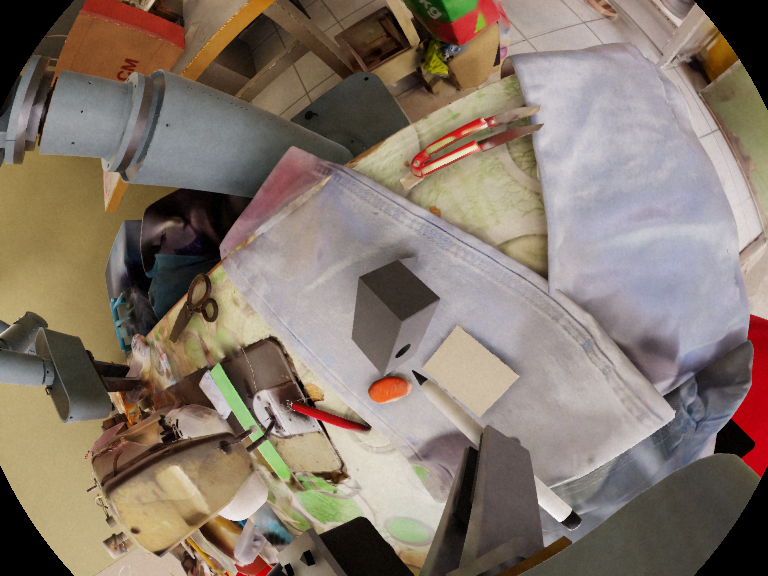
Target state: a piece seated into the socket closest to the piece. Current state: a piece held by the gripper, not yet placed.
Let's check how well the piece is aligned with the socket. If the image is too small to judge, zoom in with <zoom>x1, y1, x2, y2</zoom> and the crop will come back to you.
<zoom>360, 320, 460, 420</zoom>
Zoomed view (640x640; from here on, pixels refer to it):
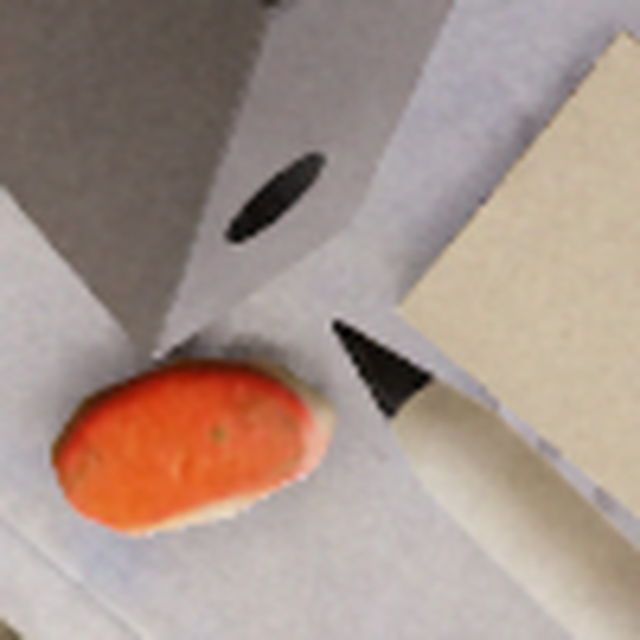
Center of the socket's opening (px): (276, 198)
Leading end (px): (332, 319)
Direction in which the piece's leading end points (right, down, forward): [-0.61, -0.54, 0.58]
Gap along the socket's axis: 12.7 mm
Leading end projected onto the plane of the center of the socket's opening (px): (245, 225)
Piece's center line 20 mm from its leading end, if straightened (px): (475, 473)
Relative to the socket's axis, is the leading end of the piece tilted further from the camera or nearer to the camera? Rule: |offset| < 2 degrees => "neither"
Further
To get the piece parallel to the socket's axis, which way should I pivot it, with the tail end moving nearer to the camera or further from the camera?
Further
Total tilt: 9 degrees
